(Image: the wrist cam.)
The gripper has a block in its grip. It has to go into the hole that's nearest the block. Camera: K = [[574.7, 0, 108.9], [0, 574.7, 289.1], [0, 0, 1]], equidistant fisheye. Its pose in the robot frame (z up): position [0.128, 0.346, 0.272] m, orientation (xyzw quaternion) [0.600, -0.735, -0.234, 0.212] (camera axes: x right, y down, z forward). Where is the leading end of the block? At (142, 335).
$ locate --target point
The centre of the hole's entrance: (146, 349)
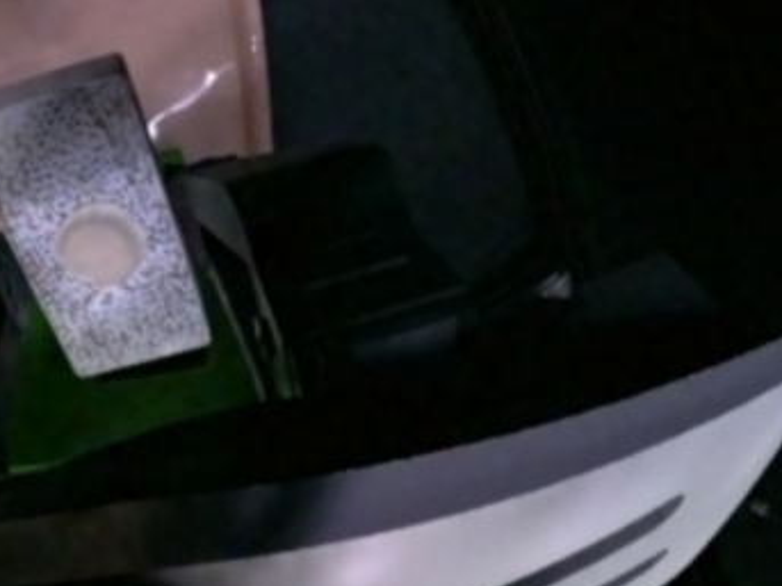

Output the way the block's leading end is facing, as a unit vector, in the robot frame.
[-0.99, -0.14, 0.04]
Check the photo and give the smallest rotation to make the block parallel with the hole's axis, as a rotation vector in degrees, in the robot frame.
[0, -2, -8]
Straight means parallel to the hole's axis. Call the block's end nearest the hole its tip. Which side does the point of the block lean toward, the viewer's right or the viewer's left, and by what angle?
The viewer's right, 8°
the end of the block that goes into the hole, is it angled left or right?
right
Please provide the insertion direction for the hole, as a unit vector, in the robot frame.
[-1.00, 0.00, 0.00]
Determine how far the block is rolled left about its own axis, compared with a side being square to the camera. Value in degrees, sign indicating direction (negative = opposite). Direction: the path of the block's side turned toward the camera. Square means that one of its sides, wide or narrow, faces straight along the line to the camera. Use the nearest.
11
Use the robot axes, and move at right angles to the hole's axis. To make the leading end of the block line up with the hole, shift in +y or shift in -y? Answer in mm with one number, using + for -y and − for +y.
-0.4
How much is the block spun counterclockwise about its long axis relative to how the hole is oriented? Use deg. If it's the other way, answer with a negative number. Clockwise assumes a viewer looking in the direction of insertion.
-1
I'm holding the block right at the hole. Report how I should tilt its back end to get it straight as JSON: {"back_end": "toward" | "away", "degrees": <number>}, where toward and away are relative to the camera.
{"back_end": "toward", "degrees": 3}
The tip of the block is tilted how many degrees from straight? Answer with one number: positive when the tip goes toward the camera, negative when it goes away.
+3°
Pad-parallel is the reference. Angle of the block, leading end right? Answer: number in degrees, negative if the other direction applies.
1
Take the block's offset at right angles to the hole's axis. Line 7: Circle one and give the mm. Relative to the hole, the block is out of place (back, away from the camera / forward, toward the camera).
Forward, toward the camera, 11.1 mm
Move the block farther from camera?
Yes
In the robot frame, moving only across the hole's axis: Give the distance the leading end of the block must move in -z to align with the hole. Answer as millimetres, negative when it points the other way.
11.1
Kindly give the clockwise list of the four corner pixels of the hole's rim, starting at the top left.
(86, 333), (201, 314), (213, 366), (85, 386)
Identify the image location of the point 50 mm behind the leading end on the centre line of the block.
(76, 172)
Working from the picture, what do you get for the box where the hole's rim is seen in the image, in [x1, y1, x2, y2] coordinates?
[85, 314, 213, 386]
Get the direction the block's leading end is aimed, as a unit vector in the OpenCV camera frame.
[0.33, 0.77, 0.55]
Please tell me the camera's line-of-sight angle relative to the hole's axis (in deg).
47 deg
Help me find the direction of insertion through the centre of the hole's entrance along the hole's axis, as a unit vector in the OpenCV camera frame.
[0.19, 0.78, 0.59]
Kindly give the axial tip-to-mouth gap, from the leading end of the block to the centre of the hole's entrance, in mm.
15.5 mm
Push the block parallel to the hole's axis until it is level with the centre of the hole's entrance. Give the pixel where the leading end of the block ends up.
(150, 374)
